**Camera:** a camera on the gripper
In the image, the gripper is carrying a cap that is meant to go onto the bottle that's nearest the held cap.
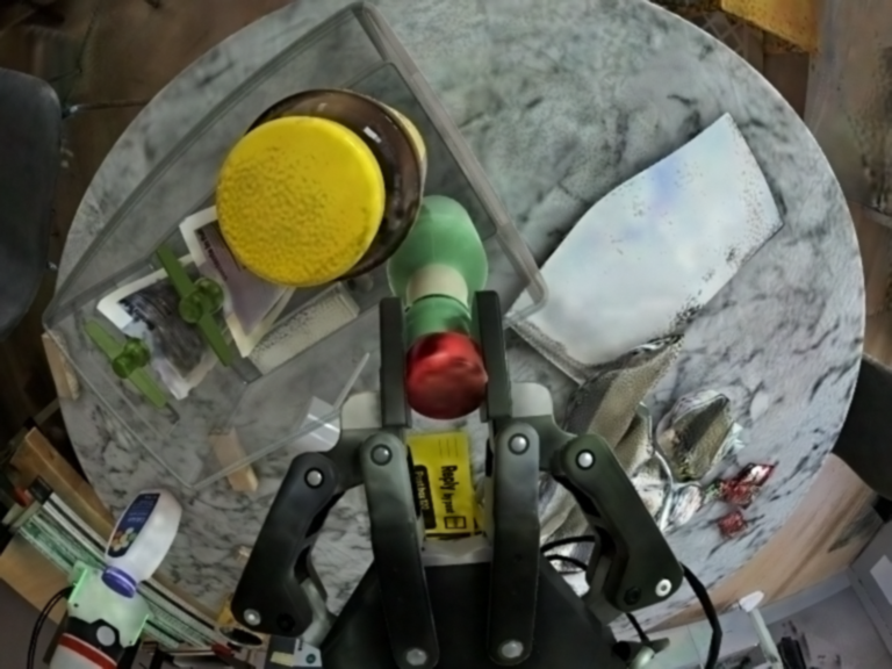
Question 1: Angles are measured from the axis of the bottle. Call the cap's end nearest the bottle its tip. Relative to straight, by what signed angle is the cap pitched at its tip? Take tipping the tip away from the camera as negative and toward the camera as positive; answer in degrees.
+10°

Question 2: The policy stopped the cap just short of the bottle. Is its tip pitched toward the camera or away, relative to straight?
Its tip is pitched toward the camera.

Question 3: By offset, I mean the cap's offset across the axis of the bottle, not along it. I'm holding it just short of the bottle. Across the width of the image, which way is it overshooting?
To the right.

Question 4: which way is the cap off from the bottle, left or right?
right

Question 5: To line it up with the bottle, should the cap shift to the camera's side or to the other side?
the other side

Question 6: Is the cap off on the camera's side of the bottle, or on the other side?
the camera's side

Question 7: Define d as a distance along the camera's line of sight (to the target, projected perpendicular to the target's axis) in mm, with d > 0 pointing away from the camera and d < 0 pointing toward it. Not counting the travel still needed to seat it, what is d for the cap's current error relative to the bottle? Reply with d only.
-1.7
